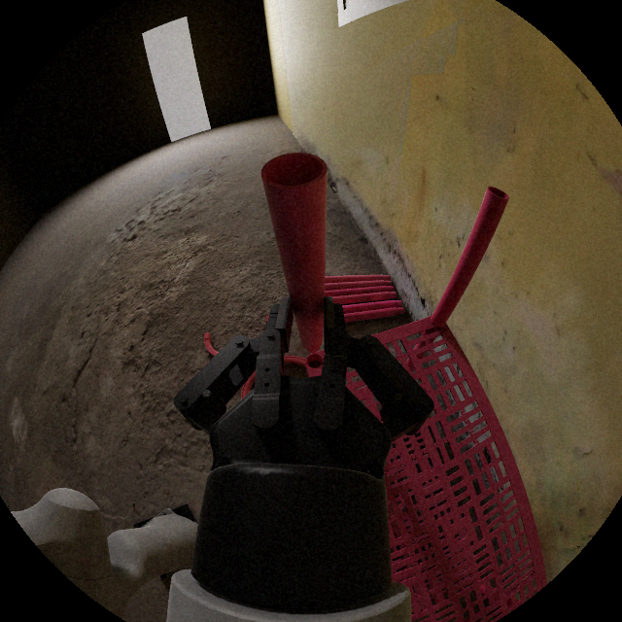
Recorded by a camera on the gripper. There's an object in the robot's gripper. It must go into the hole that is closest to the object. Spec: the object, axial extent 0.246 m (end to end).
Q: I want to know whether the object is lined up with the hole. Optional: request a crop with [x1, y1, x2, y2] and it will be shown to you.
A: [260, 300, 360, 400]
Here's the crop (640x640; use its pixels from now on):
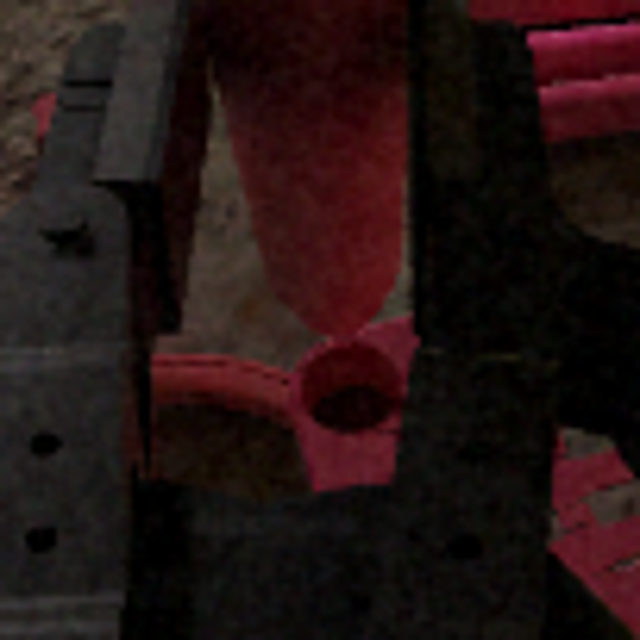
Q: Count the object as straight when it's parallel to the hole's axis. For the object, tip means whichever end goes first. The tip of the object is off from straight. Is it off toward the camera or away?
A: away
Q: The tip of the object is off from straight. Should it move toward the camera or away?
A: toward
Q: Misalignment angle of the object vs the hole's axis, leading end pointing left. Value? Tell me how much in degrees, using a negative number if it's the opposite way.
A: 0.5
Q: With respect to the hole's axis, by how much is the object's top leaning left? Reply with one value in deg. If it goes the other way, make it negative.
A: -0.5
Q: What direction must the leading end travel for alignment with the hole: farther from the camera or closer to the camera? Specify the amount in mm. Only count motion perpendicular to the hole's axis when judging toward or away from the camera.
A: 5.1 mm closer
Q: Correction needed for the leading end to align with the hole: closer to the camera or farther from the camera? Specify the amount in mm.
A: 5.1 mm closer
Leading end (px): (335, 291)
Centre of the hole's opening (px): (350, 388)
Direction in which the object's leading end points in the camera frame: [0.03, 0.39, 0.92]
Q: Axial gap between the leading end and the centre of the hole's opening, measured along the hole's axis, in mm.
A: Unclear at this size: about 30 to 65 mm. A closer look would settle it.
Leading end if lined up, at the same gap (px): (339, 314)
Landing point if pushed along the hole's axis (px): (346, 366)
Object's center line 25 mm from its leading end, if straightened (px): (326, 227)
